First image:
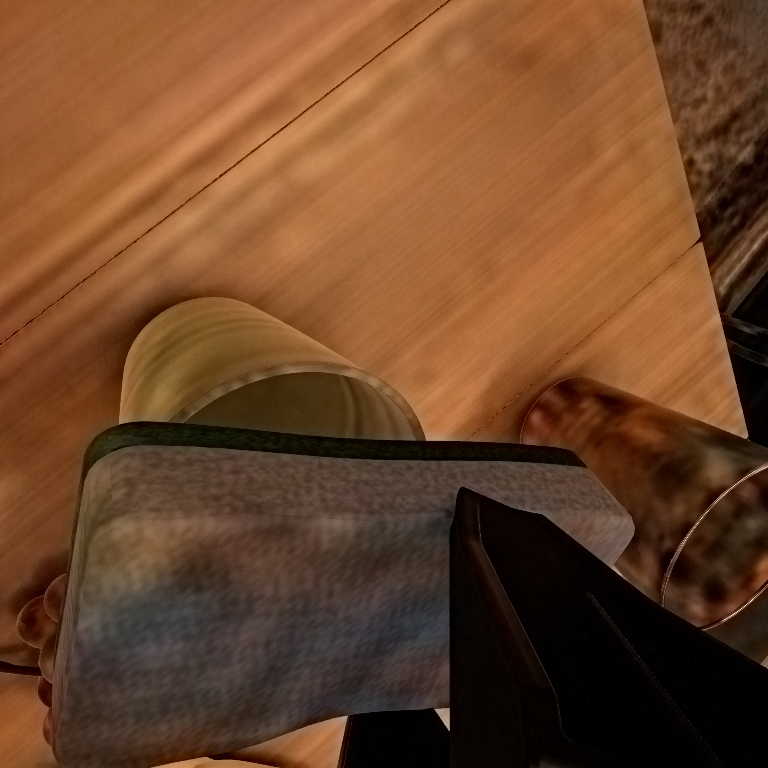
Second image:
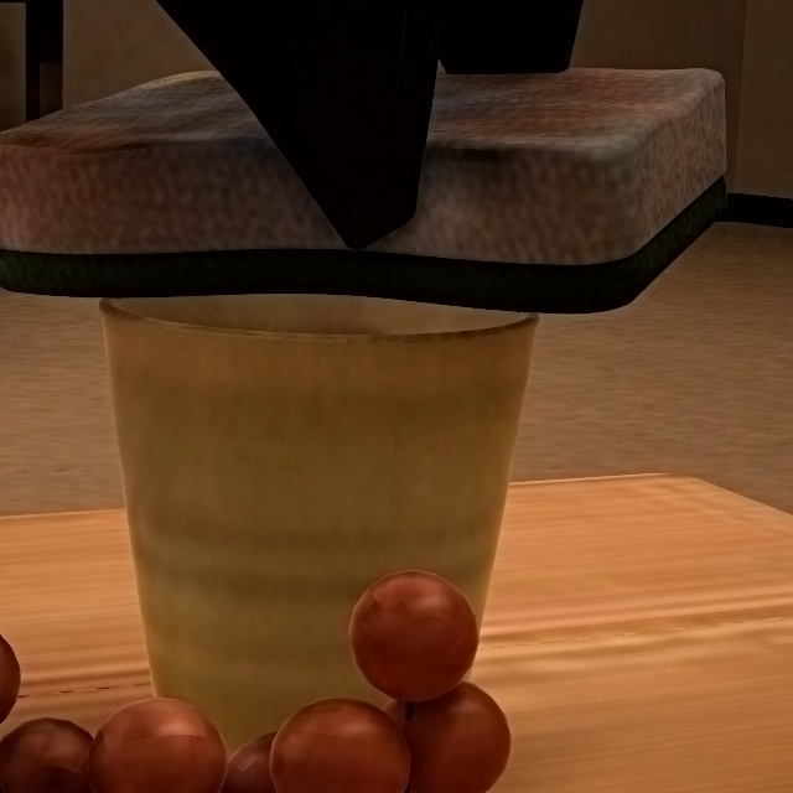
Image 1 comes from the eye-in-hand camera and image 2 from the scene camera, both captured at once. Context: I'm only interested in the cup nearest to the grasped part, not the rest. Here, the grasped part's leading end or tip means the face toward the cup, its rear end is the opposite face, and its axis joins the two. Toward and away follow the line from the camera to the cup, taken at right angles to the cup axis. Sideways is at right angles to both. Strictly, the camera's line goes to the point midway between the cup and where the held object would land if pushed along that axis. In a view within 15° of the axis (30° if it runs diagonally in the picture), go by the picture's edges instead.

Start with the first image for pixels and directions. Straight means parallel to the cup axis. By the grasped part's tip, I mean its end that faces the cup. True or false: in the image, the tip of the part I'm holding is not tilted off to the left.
True
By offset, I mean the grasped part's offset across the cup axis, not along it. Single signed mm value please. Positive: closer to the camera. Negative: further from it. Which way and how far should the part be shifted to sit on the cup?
8.7
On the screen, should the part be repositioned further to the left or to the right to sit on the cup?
It should be repositioned further to the left.
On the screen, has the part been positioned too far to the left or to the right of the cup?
It has been positioned too far to the right.
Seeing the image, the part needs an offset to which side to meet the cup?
The left
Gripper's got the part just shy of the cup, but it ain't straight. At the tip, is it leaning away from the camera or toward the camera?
Toward
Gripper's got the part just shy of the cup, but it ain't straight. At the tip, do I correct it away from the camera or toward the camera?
Away
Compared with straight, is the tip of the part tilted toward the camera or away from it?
The tip is tilted 6° toward the camera.
